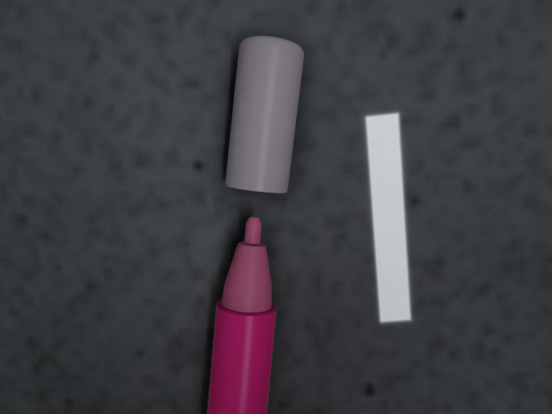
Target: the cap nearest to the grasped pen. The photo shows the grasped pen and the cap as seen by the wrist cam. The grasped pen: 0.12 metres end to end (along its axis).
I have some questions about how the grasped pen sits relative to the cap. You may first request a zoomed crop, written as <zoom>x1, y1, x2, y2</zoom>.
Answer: <zoom>150, 90, 340, 280</zoom>
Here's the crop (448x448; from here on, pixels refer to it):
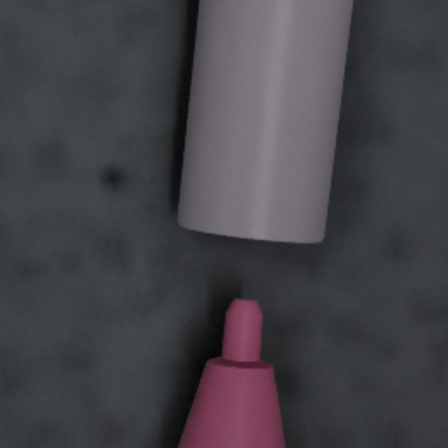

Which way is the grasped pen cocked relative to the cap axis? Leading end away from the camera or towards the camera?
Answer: away

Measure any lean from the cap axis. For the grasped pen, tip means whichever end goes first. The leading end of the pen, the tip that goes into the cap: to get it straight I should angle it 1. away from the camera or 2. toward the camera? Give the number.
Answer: 2

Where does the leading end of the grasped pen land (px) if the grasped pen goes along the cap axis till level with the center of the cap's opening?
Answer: (253, 234)

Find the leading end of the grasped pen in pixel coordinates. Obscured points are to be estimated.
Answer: (245, 299)

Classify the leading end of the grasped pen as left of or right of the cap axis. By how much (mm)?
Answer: 0.3 mm right

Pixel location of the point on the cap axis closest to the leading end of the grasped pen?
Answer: (243, 296)

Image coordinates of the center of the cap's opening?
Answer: (250, 232)

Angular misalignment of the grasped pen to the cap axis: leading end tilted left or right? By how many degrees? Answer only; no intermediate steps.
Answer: 1° left

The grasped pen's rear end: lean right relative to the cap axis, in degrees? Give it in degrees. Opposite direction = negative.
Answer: 1

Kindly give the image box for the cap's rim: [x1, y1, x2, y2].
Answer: [185, 223, 315, 241]

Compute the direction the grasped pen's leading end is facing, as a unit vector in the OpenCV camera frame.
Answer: [0.09, -1.00, -0.03]

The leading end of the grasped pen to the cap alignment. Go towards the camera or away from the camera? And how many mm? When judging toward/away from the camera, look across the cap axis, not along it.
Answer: Hard to tell from this view: somewhere between 7.0 mm towards and 4.0 mm away. A closer look or another angle would help.
